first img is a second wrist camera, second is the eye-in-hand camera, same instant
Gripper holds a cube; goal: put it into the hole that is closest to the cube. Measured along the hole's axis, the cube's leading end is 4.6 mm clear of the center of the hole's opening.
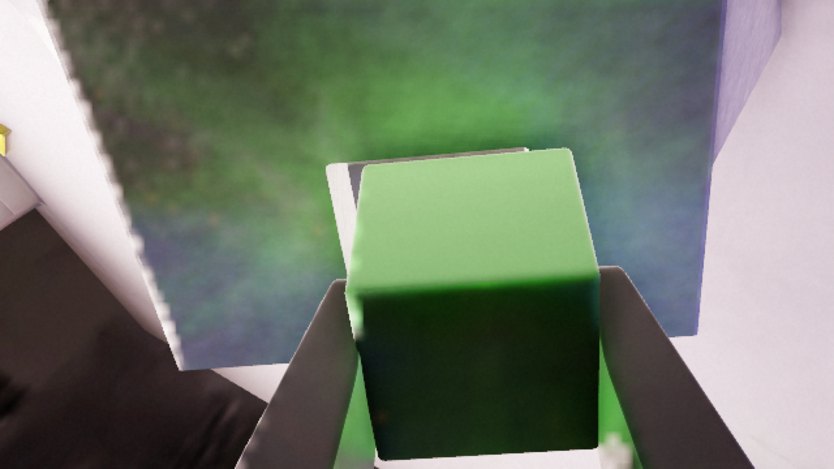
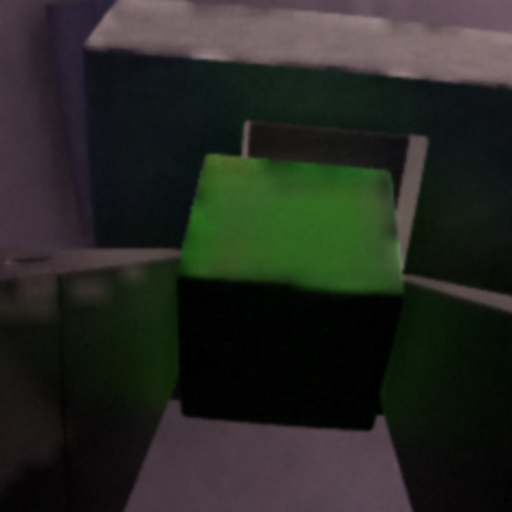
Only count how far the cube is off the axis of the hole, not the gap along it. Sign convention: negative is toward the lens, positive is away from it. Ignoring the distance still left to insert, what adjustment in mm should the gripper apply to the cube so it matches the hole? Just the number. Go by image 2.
-2.3
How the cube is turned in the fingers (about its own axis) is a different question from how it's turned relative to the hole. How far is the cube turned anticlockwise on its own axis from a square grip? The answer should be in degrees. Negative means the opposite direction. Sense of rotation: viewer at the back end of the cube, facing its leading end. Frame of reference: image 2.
2
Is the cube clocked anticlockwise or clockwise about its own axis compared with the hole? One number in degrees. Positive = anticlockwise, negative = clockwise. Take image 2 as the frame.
0
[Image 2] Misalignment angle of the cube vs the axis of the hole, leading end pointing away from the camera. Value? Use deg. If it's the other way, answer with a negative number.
-2
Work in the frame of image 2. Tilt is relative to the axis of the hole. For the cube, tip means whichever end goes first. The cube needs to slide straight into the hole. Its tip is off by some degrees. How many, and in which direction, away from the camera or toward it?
2 degrees, toward the camera.
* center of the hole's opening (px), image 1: (436, 237)
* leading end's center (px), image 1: (473, 239)
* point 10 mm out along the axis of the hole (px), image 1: (436, 282)
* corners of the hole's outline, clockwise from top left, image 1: (324, 164), (529, 146), (537, 302), (356, 315)
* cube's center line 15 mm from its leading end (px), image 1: (476, 309)
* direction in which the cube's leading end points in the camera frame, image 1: [0.02, -0.57, 0.82]
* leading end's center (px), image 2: (291, 233)
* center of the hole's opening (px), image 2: (327, 205)
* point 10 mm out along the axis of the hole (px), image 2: (328, 243)
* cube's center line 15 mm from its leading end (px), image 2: (286, 299)
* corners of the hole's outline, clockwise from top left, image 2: (243, 119), (429, 136), (401, 279), (236, 267)
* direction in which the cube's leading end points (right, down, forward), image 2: [-0.02, -0.54, 0.84]
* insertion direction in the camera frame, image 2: [-0.03, -0.51, 0.86]
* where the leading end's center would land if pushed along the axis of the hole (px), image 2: (292, 216)
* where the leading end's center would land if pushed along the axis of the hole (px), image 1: (472, 219)
